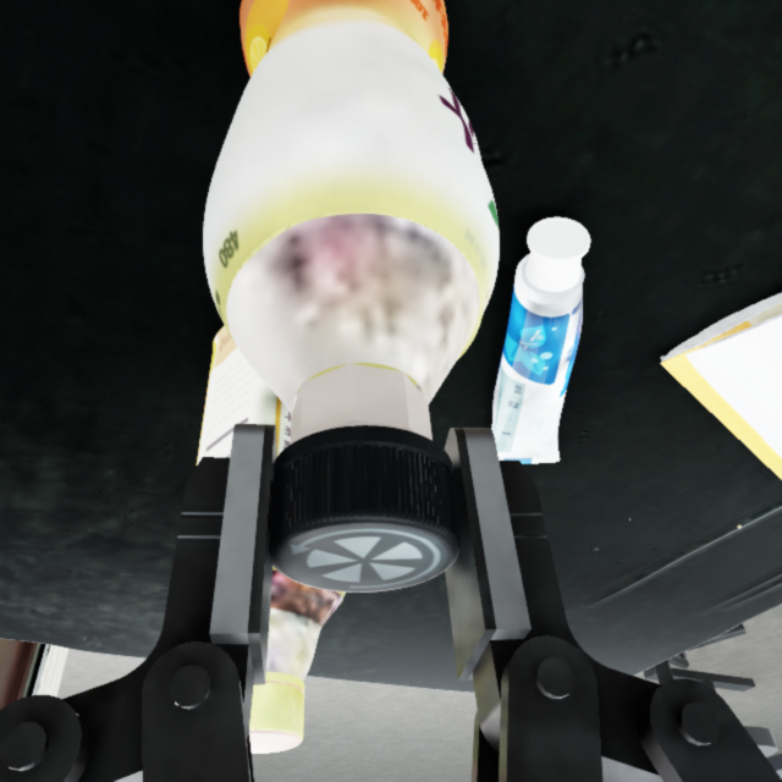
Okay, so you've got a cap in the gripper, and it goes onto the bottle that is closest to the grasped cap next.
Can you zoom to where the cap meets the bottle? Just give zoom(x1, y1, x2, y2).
zoom(210, 370, 490, 650)
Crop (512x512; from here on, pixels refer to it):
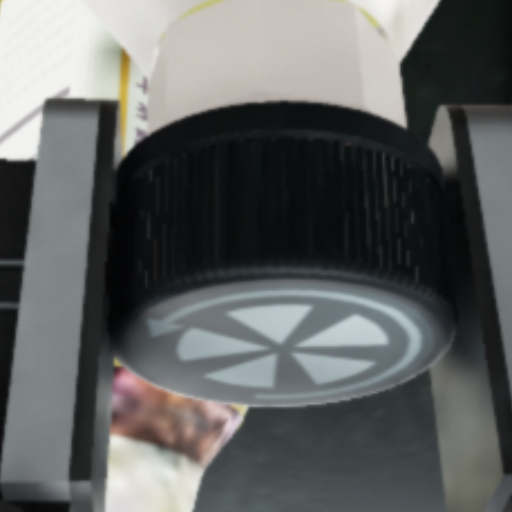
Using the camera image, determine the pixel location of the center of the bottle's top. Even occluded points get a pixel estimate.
x=277, y=171
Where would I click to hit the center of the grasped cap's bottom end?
x=279, y=189
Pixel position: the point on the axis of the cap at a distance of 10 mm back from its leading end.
x=281, y=285
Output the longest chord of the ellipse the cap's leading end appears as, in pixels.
329
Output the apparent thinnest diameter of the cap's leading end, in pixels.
163
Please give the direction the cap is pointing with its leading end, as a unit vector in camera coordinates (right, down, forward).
[-0.04, -0.81, 0.58]
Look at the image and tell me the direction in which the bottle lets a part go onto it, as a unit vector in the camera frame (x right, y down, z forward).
[-0.05, -0.76, 0.64]
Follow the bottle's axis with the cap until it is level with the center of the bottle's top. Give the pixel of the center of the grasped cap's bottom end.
x=279, y=172
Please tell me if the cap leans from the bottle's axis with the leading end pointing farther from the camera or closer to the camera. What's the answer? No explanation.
Closer
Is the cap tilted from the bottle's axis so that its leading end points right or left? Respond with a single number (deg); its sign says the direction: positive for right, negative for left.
1
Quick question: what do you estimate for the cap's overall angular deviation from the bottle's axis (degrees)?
4
